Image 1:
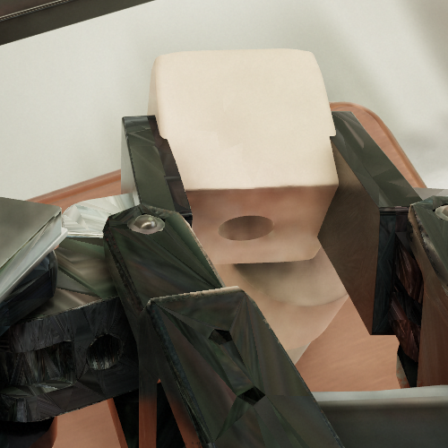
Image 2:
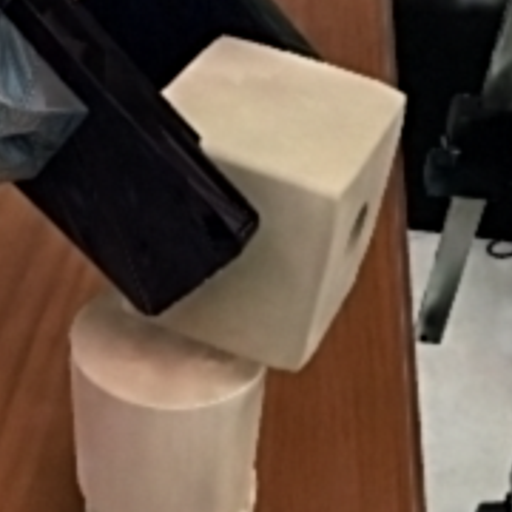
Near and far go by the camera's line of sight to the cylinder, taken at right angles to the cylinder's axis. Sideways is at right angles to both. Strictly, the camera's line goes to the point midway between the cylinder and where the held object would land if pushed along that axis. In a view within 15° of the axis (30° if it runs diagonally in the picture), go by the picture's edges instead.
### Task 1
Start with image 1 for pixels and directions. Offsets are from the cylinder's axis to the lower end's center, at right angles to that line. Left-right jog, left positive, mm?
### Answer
-14.4 mm

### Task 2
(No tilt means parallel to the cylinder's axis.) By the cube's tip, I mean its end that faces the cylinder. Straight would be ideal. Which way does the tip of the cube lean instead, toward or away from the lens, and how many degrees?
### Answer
Toward the lens, 2°

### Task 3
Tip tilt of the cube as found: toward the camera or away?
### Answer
As found, the tip is tilted 2° toward the camera.
